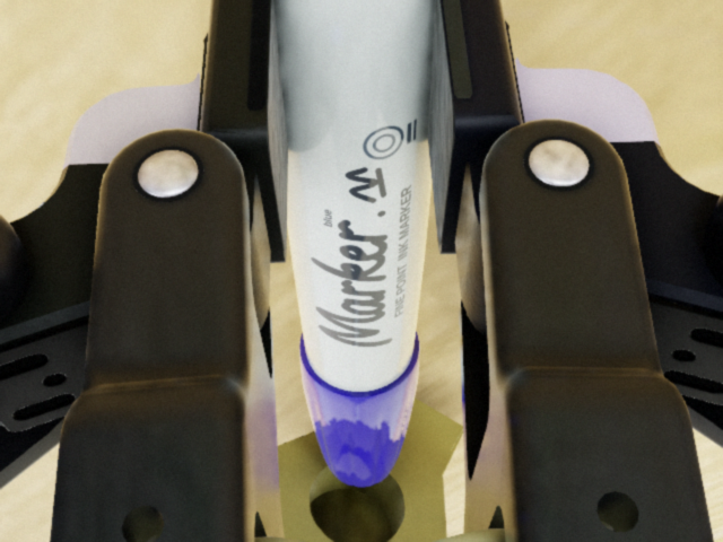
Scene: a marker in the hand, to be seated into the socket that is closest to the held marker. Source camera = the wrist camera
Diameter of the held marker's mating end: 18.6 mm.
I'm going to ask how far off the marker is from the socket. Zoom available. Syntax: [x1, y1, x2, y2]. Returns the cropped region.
[150, 132, 560, 542]
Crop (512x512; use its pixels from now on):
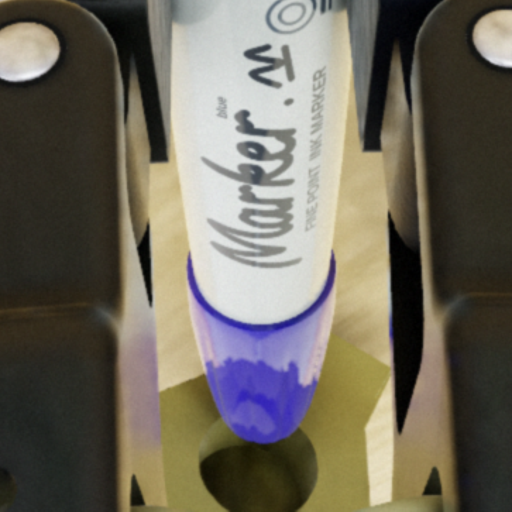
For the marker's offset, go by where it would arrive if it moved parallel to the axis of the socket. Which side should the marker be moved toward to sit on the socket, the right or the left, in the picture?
right
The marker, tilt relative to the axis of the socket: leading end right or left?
right
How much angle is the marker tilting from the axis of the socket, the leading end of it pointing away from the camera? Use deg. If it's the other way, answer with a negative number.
7.7
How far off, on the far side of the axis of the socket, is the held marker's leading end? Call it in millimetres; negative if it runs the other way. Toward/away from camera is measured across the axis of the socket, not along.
8.1
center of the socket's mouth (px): (258, 462)
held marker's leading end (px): (263, 402)
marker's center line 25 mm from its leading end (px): (262, 331)
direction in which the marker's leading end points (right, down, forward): [0.01, 0.60, 0.80]
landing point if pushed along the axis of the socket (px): (258, 417)
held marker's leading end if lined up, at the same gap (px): (264, 447)
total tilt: 11.4°
